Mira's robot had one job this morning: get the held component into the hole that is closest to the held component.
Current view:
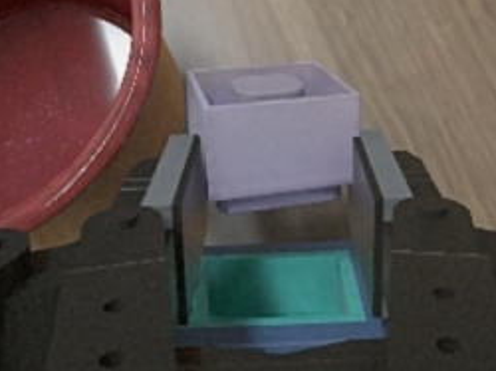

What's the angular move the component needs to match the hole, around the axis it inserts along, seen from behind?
13.8 degrees clockwise
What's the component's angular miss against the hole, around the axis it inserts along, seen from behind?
13.8 degrees counterclockwise
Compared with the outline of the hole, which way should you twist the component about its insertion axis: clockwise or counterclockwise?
Twist it clockwise.
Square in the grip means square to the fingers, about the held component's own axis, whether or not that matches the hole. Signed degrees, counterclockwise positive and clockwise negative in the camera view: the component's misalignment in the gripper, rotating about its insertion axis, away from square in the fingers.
13.1°
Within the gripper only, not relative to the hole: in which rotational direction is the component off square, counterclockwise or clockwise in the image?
Counterclockwise
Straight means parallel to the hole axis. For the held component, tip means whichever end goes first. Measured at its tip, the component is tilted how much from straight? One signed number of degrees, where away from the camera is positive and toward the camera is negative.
+7.7°
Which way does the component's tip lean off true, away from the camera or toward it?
Away
